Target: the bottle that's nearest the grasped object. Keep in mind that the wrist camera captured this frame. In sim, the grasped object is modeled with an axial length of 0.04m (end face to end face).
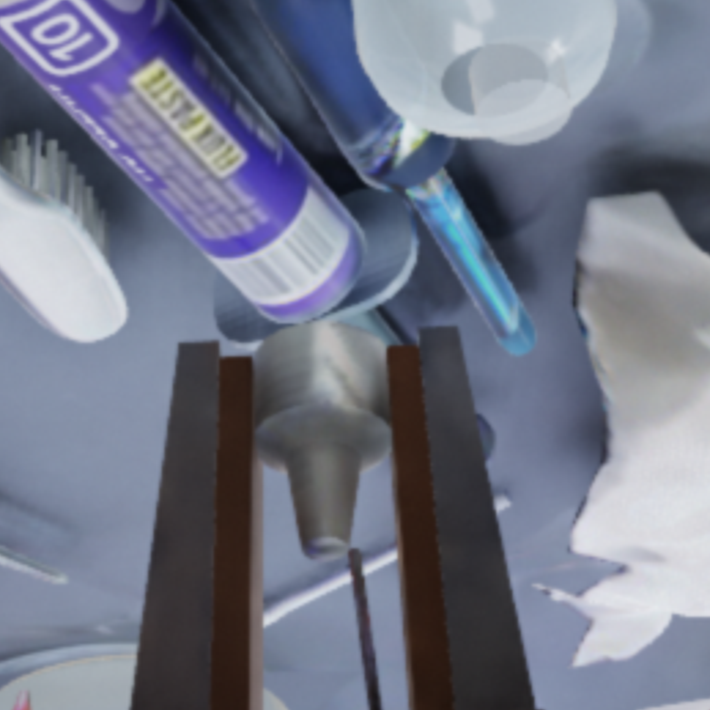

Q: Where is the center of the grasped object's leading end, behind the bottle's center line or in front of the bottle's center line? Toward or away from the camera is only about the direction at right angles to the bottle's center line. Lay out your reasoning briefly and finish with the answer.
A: Leading end at (321, 361), bottle at (524, 113)
Gap along the axis ≈ 23.6 mm
Pushed straight on, it lands at (305, 171)
Its miss has a component of 28.0 px away from the viewer
Scale that way ≈ 6.5 px/mm
Offset = 28.0 / 6.5 = 4.3 mm
Final answer: behind
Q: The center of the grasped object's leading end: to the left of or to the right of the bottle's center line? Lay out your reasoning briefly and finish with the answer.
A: Leading end at (321, 361), bottle at (524, 113)
Gap along the axis ≈ 23.6 mm
Pushed straight on, it lands at (305, 171)
Its miss has a component of 224.2 px to the left
Scale that way ≈ 9.92 px/mm
Offset = 224.2 / 9.92 = 22.6 mm
Final answer: left
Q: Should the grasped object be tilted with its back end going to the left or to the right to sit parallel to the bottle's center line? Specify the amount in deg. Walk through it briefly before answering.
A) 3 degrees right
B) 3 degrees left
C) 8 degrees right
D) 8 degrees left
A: Leading end at (321, 361)
30 mm back along its center line: (326, 657)
If it were straight, that would be at (347, 657)
The difference has a component of 19.8 px to the left
At about 11.96 px/mm, that's 19.8 / 11.96 = 1.7 mm
Its back end leans asin(1.7 / 30) = 3° that way, so its leading end points to the right
Final answer: A
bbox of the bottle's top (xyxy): [475, 80, 571, 145]
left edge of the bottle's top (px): (475, 119)
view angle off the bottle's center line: 49 degrees
